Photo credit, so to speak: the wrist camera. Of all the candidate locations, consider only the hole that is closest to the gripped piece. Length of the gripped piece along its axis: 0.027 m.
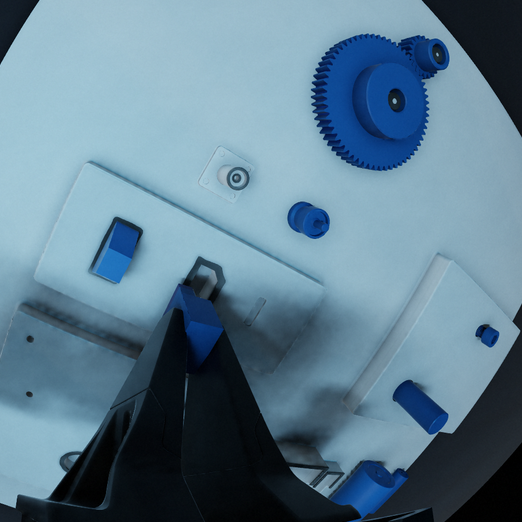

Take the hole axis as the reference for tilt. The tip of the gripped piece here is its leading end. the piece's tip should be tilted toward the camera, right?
no
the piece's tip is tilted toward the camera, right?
yes
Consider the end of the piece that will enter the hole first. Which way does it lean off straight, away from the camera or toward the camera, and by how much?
Toward the camera, 9.3°
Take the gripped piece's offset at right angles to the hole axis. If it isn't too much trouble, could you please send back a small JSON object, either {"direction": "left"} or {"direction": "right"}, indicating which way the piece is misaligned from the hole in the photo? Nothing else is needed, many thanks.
{"direction": "left"}
